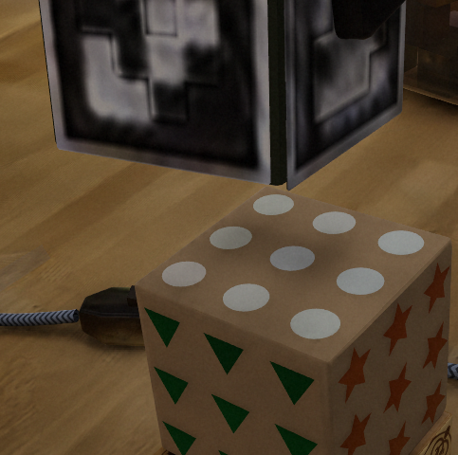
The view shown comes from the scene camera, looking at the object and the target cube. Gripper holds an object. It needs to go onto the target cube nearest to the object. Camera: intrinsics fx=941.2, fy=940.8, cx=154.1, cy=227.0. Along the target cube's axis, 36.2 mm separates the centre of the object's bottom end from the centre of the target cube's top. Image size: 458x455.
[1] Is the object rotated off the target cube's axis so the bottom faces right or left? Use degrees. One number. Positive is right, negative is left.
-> -3
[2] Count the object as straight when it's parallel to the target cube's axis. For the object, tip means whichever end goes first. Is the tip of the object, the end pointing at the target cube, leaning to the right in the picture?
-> No
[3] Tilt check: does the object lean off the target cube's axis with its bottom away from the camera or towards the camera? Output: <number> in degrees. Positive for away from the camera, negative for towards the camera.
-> -7
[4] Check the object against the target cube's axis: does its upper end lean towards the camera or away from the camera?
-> Away
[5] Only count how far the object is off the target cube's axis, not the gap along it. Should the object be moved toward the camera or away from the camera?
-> away from the camera
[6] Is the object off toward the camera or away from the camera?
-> toward the camera
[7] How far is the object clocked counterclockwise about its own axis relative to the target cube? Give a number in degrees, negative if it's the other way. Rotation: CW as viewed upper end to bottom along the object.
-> 6
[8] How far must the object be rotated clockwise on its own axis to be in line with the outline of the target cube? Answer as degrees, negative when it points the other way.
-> 6
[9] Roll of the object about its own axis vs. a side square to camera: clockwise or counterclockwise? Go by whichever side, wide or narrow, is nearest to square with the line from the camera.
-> Clockwise
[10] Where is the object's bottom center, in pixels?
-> (232, 132)
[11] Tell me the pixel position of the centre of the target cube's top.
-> (292, 256)
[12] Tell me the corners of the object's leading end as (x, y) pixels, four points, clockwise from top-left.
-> (53, 153), (196, 86), (402, 112), (281, 196)
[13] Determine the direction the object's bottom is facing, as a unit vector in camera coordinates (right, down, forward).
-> [0.07, 0.91, 0.41]
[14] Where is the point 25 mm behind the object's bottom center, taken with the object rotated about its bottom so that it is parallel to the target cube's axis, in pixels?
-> (222, 22)
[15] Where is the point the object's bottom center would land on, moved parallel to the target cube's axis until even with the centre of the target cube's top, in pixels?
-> (245, 270)
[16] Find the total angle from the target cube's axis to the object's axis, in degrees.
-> 7°
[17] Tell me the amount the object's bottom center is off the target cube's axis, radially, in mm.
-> 12.3 mm
